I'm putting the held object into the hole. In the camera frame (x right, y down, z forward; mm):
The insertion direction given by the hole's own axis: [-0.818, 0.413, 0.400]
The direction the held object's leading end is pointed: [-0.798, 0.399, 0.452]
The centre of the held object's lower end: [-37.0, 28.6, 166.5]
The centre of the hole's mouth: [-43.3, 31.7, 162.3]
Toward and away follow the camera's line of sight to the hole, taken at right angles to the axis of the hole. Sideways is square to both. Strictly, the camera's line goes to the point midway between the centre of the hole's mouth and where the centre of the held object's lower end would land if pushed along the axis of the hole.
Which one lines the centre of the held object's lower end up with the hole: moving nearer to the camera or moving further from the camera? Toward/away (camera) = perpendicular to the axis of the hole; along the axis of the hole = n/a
nearer

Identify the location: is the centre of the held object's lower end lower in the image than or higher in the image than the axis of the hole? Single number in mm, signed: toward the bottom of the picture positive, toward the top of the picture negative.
-0.4

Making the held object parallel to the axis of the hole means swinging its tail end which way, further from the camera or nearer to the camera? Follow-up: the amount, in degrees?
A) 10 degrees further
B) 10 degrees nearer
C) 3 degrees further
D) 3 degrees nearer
C

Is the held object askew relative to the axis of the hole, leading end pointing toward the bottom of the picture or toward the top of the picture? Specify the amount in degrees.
0 degrees
